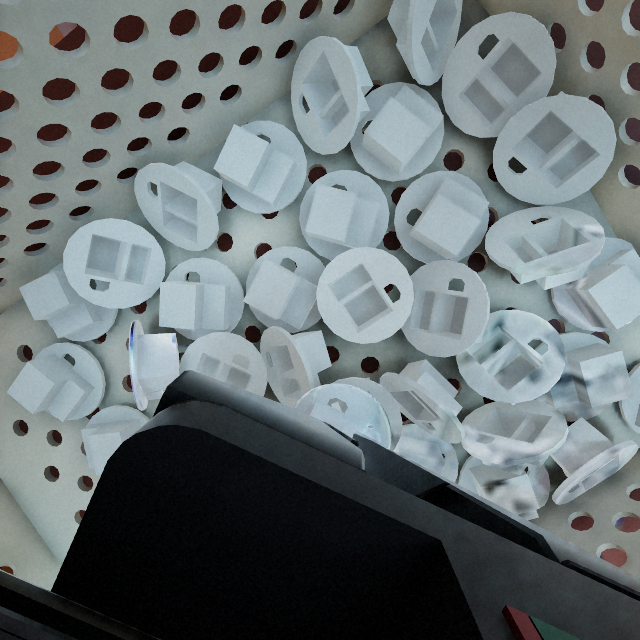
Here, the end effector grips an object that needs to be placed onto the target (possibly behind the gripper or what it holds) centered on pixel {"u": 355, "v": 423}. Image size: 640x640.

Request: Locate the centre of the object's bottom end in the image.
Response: (338, 430)
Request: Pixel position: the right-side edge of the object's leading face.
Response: (390, 435)
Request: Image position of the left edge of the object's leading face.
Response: (289, 425)
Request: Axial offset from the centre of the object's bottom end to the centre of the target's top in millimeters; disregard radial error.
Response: 12.1 mm
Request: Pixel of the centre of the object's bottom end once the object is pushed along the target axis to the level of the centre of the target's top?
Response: (340, 416)
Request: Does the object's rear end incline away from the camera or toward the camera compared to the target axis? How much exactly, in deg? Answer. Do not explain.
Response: 4.0 degrees away
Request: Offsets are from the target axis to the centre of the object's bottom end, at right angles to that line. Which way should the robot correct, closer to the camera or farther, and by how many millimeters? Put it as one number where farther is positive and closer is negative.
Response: +2.1 mm
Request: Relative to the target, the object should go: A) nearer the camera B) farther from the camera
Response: B
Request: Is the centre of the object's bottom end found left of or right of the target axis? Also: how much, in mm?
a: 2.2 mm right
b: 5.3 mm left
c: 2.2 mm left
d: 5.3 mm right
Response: b
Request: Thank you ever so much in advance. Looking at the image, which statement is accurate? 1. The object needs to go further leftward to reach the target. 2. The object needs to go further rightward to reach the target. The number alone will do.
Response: 2
